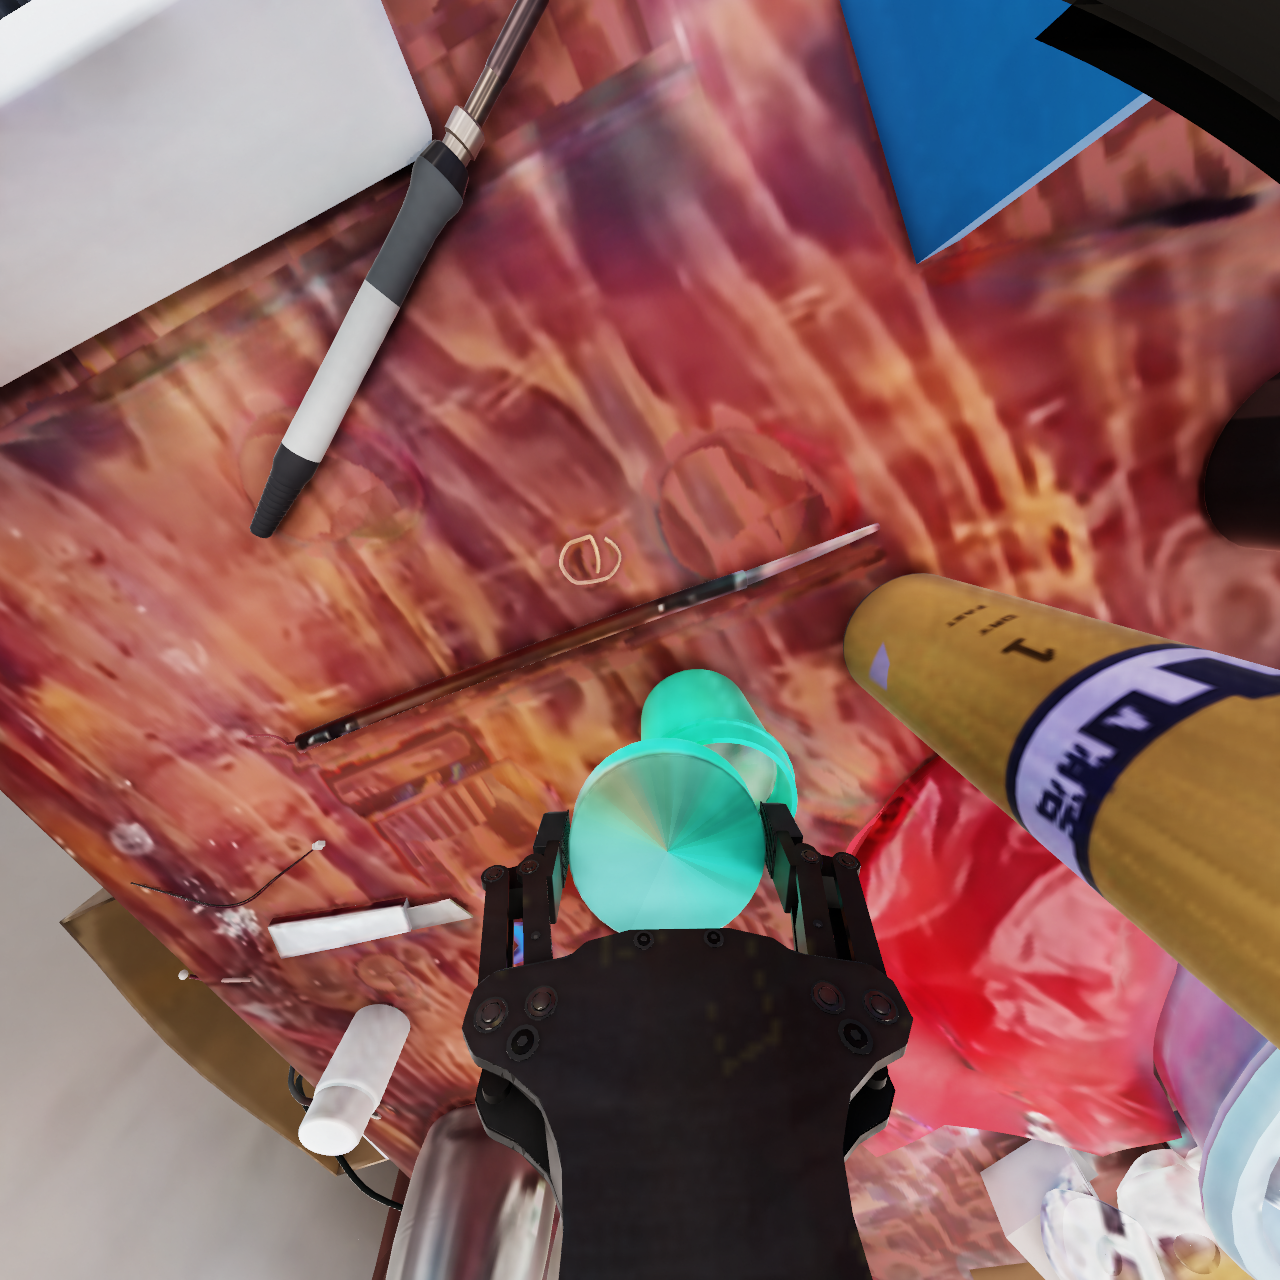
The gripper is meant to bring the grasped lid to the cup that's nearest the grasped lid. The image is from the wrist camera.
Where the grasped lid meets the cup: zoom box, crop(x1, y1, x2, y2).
crop(420, 480, 940, 1000)
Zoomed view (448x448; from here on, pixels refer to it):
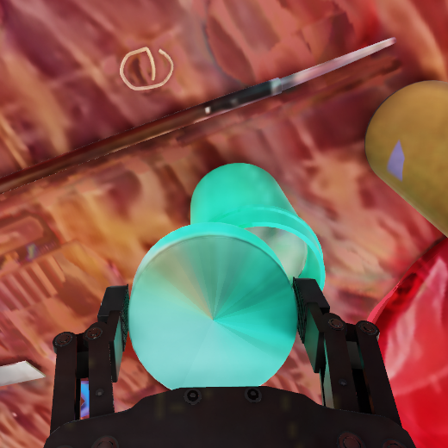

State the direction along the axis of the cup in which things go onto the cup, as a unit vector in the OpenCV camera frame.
[-0.02, -0.31, 0.95]

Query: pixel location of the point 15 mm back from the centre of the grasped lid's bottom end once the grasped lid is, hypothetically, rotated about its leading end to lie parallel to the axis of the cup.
[213, 327]

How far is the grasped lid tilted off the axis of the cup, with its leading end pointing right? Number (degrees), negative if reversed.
-2

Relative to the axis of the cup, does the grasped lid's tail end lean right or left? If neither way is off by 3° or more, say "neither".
neither

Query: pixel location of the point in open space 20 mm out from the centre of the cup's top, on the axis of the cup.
[266, 315]

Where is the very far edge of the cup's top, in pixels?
[266, 335]

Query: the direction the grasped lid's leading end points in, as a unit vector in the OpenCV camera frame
[-0.01, -0.07, 1.00]

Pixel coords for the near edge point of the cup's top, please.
[248, 222]

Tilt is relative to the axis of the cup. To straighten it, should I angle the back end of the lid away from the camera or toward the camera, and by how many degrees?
Away from the camera, 14 degrees

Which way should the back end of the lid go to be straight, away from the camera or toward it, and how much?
Away from the camera, 14 degrees.

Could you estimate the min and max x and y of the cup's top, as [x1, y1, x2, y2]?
[190, 221, 325, 335]

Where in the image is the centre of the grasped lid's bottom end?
[210, 300]

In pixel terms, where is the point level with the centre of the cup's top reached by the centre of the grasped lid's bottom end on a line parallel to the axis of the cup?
[209, 284]

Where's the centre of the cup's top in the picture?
[257, 281]

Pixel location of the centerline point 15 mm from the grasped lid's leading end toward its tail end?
[213, 319]
